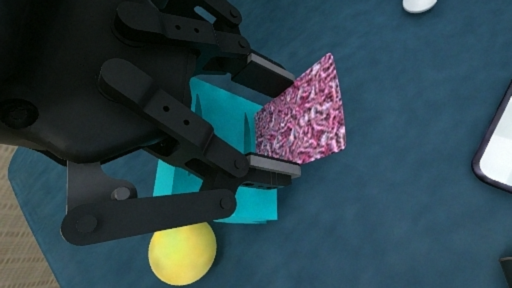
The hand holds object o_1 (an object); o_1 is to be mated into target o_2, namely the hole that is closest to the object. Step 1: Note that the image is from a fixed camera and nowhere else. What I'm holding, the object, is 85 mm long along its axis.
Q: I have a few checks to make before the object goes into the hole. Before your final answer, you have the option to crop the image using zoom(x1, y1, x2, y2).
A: zoom(200, 40, 380, 220)
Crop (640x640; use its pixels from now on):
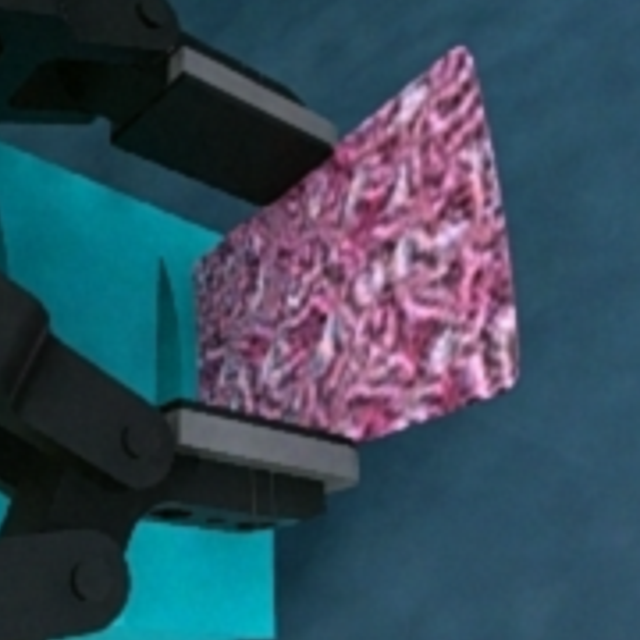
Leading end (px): x=194, y=380
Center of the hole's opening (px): x=169, y=382
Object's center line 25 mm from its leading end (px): x=257, y=342
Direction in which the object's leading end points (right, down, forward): [-0.50, 0.31, 0.81]
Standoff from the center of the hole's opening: 3 mm
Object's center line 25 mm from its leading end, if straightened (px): x=272, y=346
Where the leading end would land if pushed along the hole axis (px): x=185, y=383
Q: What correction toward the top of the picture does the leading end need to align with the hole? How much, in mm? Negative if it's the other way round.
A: 2
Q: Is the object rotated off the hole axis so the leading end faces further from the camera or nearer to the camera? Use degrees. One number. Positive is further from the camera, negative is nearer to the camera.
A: 7
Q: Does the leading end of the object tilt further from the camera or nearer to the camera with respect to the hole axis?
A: Further
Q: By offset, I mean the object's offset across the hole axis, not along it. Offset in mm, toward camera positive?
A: -4 mm
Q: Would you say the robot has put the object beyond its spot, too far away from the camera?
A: Yes
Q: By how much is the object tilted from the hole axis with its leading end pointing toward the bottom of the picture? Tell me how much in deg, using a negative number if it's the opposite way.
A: 4
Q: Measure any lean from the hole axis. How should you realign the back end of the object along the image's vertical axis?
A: Tilt it down
